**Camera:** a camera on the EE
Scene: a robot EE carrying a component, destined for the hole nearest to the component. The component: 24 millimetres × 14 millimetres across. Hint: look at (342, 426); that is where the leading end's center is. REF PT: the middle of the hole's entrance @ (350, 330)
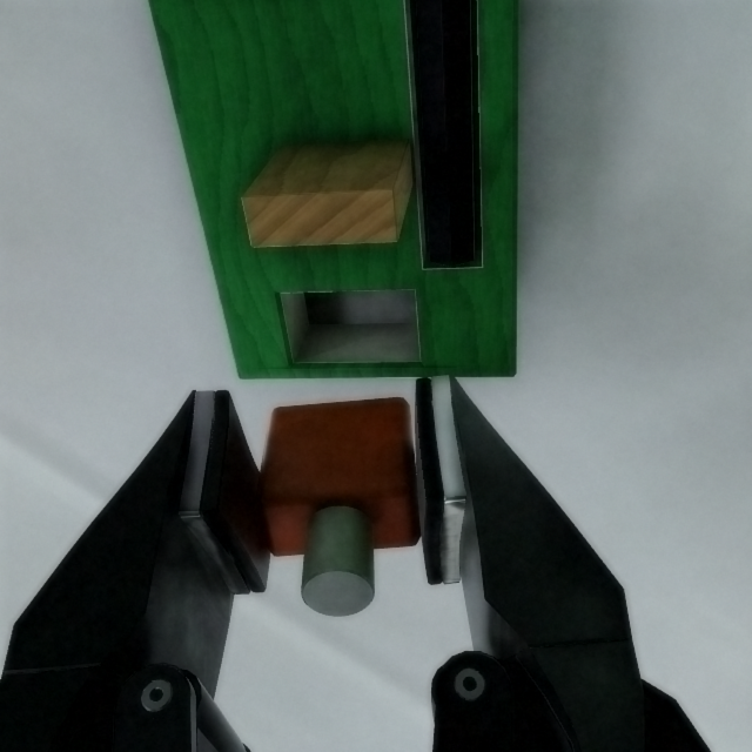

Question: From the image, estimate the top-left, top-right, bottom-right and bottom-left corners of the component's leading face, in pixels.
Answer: (271, 402), (406, 391), (411, 449), (283, 460)
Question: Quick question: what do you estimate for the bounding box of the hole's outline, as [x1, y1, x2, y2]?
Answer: [277, 289, 422, 366]
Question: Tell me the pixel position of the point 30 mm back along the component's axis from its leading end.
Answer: (338, 560)
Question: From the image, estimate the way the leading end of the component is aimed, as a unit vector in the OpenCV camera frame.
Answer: [-0.02, -0.57, 0.82]
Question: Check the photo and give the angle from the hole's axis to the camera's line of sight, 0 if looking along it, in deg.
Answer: 32.1 degrees
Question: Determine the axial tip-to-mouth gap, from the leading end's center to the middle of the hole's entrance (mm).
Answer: 21.1 mm
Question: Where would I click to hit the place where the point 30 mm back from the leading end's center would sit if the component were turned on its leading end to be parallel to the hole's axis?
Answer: (307, 556)
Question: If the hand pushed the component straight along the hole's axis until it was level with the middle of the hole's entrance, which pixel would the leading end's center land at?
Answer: (360, 361)
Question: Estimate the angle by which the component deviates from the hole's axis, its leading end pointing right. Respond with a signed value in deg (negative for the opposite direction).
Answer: -8.4
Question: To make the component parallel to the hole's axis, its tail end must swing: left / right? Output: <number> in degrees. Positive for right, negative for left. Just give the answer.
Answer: -8.4
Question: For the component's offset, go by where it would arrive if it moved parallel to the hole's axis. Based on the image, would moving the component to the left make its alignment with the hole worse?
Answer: No
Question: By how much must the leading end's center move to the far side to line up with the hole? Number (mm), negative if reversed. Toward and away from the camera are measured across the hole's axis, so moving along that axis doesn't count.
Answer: -6.4
